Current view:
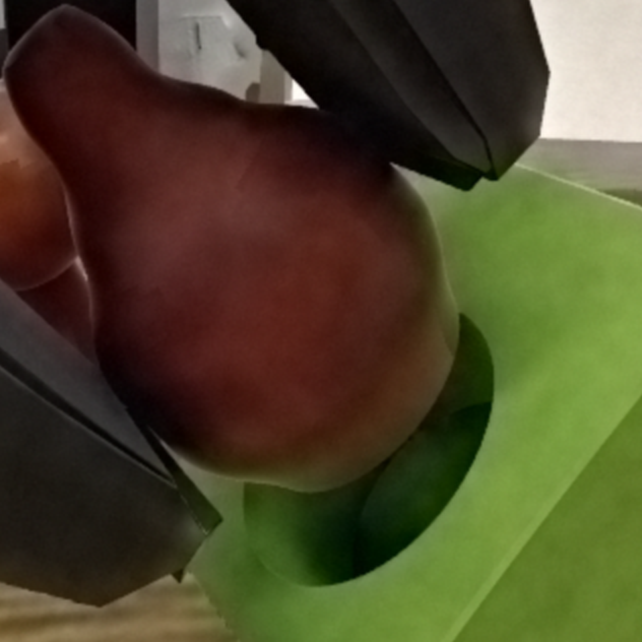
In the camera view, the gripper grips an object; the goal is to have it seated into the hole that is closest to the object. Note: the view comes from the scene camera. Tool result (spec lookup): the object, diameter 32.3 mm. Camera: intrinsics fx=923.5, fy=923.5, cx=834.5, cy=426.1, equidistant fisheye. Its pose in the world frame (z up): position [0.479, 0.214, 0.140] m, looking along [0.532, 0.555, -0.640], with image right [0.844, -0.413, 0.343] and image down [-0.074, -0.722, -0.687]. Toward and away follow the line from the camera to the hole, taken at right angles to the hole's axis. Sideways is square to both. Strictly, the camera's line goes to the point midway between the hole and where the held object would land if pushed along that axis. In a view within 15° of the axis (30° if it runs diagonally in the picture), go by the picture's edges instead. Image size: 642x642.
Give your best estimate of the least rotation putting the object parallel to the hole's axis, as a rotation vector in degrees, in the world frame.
[0, 1, 0]

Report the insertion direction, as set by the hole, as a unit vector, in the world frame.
[0.59, 0.00, -0.81]

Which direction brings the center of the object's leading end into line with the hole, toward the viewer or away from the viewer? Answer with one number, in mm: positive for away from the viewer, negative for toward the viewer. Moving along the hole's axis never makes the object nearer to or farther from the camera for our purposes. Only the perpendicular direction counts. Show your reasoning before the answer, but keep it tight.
Leading end at (353, 376), hole at (358, 434)
Gap along the axis ≈ 5.4 mm
Pushed straight in, it lands at (384, 406)
Its miss has a component of 2.1 px toward the viewer
Scale that way ≈ 6.02 px/mm
Offset = 2.1 / 6.02 = 0.3 mm
So: 0.3

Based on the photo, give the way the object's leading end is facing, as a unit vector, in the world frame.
[0.60, -0.01, -0.80]

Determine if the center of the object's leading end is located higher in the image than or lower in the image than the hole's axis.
Higher

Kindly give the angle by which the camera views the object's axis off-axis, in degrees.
55

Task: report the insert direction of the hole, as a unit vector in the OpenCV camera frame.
[0.22, 0.51, 0.83]

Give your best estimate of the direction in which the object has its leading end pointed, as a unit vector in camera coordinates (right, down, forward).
[0.24, 0.51, 0.83]

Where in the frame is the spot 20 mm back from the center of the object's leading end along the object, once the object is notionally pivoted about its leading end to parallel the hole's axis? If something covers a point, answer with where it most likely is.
(223, 245)
